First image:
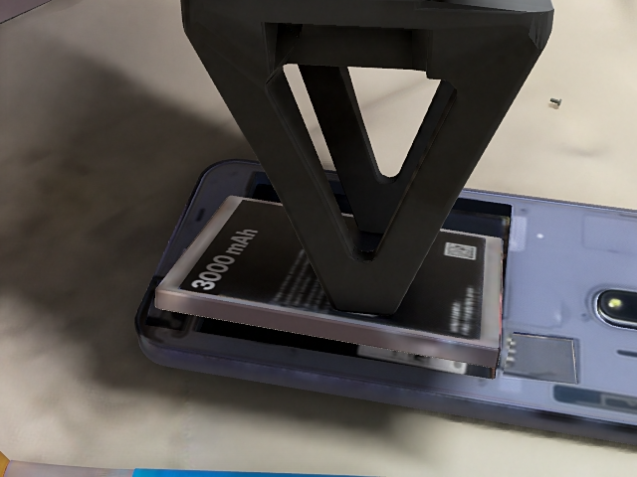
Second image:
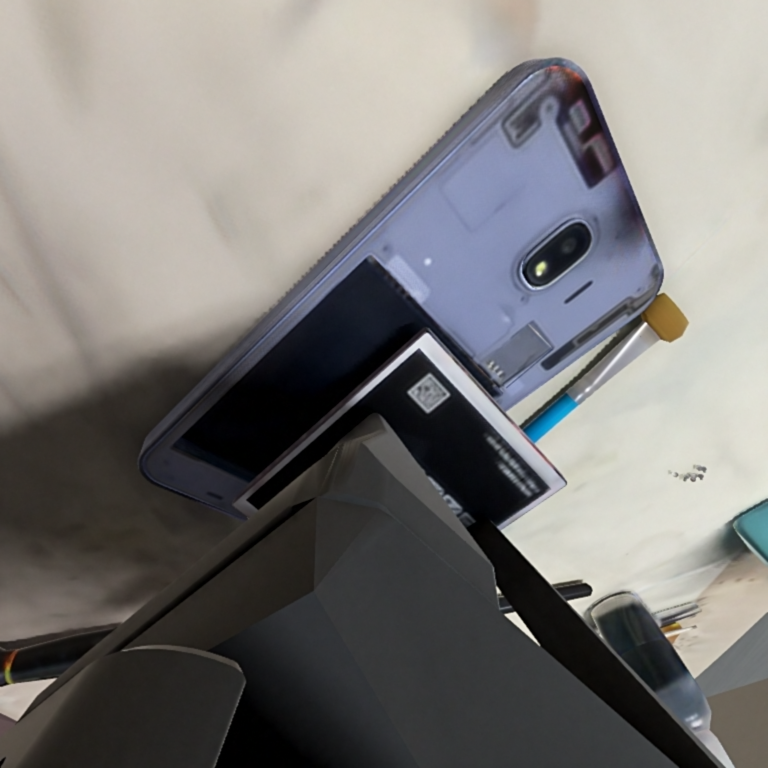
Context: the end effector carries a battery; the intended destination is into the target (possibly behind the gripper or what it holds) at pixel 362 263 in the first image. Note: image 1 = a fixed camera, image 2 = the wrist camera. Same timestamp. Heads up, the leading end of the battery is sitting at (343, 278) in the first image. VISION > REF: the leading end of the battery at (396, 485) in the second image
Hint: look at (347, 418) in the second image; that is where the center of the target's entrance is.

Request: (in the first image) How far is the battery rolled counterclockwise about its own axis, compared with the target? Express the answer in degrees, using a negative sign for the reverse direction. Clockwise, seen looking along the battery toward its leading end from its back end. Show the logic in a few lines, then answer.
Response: Across its leading end, its midline runs from (194, 253) to (499, 304)
Matched to the target, that would run from (195, 253) to (499, 305)
So it's rolled about 1° counterclockwise
Answer: 1
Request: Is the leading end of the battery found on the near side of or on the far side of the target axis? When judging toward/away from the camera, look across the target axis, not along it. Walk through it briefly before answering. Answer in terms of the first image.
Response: The first image: leading end at (343, 278), target at (362, 263)
The second image: leading end at (396, 485), target at (347, 418)
Let g be the gap along the axis, d the offset away from the first image's camera, and s the offset to the right in the first image
s ≈ -5.1 mm
In the first image it looks -4.0 mm out along the axis: 0.69 g + 0.73 d + 0.01 s = -4.0
In the second image it looks 23.1 mm out along the axis: 0.67 g - 0.52 d - 0.53 s = 23.1
Solving: g = 15.1 mm, d = -19.7 mm
Answer: near side
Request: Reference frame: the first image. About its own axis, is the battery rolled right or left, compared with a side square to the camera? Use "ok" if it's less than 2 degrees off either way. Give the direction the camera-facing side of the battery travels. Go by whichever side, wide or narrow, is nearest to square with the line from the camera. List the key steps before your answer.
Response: Across its leading end, its midline runs from (194, 253) to (499, 304)
Square to the camera, that would run from (190, 260) to (498, 296)
So it's rolled about 6° left
Answer: left
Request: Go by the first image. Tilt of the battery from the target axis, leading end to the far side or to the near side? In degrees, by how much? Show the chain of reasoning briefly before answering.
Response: If it were straight, the battery would be seen about 42° from end-on
It's seen about 63° from end-on
Its back end leans 63 - 42 = 21° to the far side, so its leading end points to the near side
Answer: near side, 21 degrees
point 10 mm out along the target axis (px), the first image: (363, 238)
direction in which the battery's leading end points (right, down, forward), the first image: [-0.09, 0.91, 0.41]
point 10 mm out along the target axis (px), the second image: (352, 441)
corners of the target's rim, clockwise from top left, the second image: (169, 446), (370, 251), (505, 393), (333, 522)
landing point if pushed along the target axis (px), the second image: (385, 449)
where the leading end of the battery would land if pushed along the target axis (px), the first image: (343, 316)
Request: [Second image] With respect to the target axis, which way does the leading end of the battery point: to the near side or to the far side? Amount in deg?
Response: far side, 19 degrees
